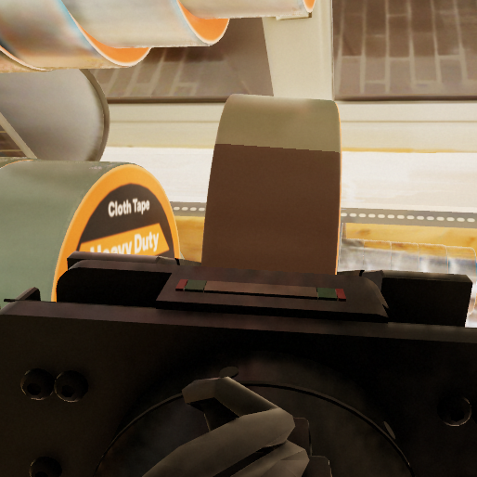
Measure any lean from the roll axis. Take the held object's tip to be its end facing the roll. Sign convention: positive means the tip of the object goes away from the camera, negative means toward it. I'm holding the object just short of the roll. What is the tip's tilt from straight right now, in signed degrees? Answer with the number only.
-10
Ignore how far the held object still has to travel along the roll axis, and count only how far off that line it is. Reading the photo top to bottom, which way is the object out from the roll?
Toward the top
